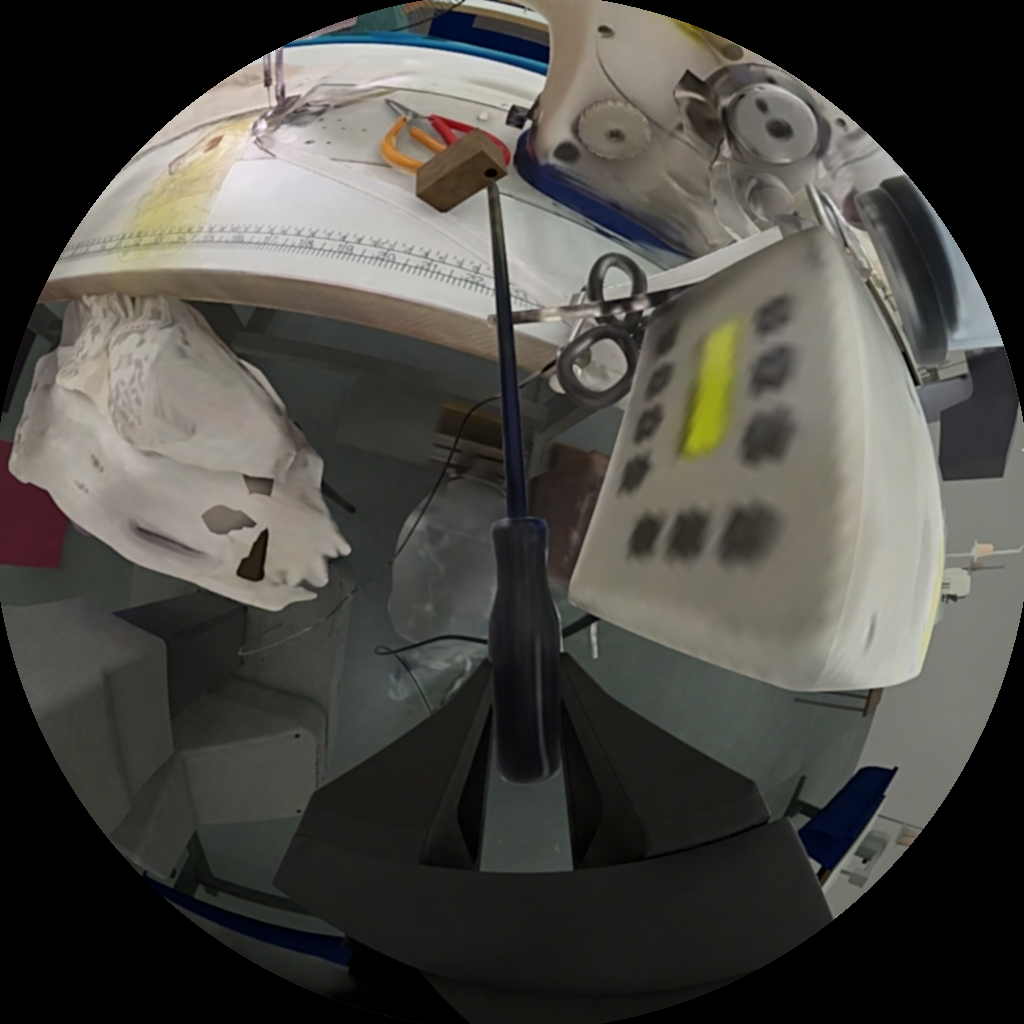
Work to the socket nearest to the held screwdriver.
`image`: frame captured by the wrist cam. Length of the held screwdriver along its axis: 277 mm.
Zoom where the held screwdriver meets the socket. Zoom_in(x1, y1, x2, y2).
zoom_in(440, 130, 540, 230)
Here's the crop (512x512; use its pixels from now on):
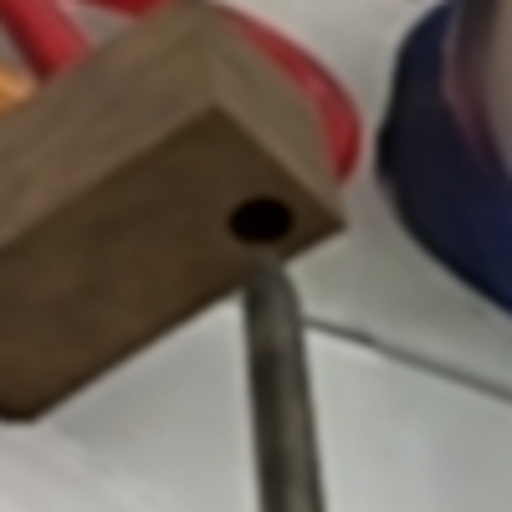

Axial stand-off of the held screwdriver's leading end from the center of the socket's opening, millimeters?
2.8 mm

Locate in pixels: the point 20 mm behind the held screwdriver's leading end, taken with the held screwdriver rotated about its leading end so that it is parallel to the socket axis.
(286, 351)

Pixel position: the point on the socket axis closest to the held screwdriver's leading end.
(263, 233)

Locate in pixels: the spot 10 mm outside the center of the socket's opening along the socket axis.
(270, 265)

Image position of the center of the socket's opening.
(261, 221)

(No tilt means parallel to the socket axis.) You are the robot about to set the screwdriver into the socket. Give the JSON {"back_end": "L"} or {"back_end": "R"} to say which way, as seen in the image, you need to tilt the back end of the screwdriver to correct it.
{"back_end": "R"}

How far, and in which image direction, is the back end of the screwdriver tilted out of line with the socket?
3.2° to the left

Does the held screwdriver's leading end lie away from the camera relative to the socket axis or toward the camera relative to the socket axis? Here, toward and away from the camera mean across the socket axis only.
away

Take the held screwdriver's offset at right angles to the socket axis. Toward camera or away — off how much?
3.5 mm away from the camera.

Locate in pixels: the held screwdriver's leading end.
(266, 256)

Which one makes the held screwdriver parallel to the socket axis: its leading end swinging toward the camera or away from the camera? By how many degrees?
6.0° toward

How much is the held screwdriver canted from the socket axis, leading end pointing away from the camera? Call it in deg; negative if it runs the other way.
6.0

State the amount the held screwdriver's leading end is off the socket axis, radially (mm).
3.5
